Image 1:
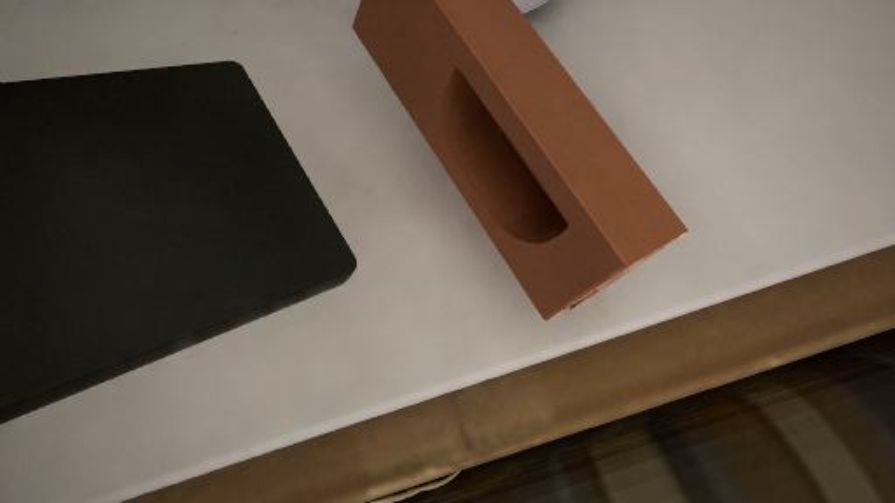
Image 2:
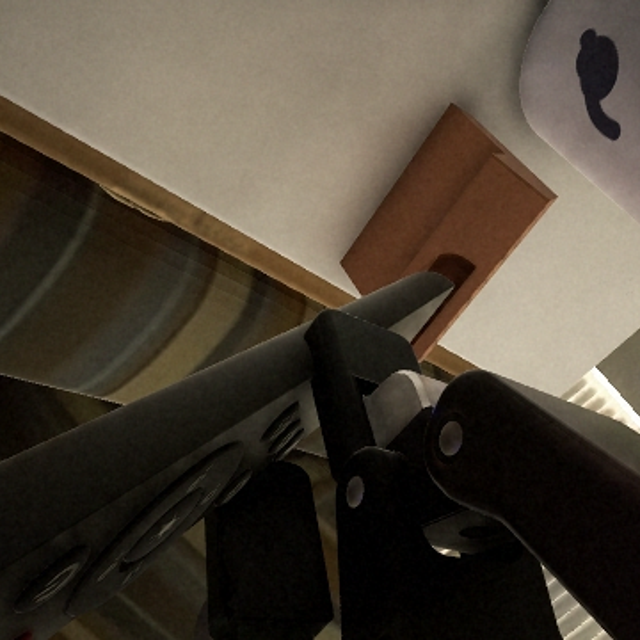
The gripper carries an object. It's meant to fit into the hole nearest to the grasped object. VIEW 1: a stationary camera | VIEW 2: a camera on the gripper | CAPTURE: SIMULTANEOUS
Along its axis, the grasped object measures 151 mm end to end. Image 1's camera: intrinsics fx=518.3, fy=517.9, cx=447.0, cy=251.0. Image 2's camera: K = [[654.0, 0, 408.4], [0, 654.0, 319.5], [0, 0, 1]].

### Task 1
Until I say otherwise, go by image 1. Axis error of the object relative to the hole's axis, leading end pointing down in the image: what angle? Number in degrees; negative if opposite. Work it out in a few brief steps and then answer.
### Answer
Leading end at (289, 183)
30 mm back along its center line: (55, 243)
If it were straight, that would be at (53, 239)
The difference has a component of 4.9 px down in the image
At about 8.72 px/mm, that's 4.9 / 8.72 = 0.6 mm
Its rear end leans asin(0.6 / 30) = 1° that way, so its leading end points up in the image
Final answer: -1

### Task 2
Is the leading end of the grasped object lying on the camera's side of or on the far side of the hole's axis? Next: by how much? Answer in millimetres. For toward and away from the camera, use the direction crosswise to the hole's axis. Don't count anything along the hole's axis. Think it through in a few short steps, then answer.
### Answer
Image 1: leading end at (289, 183), hole at (490, 166)
Image 2: leading end at (402, 316), hole at (427, 294)
Let g be the gap along the axis, d the offset away from image 1's camera, and s the offset downward in image 1
s ≈ -6.1 mm
In image 1 it looks 30.0 mm out along the axis: 0.71 g + 0.7 d + 0.03 s = 30.0
In image 2 it looks 1.6 mm across the axis (down is positive): -0.98 d - 0.18 s = 1.6
Solving: g = 43.0 mm, d = -0.5 mm
Final answer: camera's side, 0.5 mm

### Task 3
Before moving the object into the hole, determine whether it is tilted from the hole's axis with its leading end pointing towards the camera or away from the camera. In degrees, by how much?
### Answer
towards, 1 degree

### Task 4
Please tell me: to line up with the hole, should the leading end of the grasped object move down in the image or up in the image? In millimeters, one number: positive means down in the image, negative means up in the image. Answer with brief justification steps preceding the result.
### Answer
Leading end at (289, 183), hole at (490, 166)
Gap along the axis ≈ 42.7 mm
Pushed straight in, it lands at (485, 136)
Its miss has a component of 30.5 px up in the image
Scale that way ≈ 4.99 px/mm
Offset = 30.5 / 4.99 = 6.1 mm
Final answer: 6.1
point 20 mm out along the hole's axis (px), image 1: (414, 188)
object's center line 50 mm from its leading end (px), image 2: (326, 363)
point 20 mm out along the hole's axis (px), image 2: (409, 305)
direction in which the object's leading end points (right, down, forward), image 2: [0.35, -0.22, 0.91]
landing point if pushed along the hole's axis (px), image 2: (442, 289)
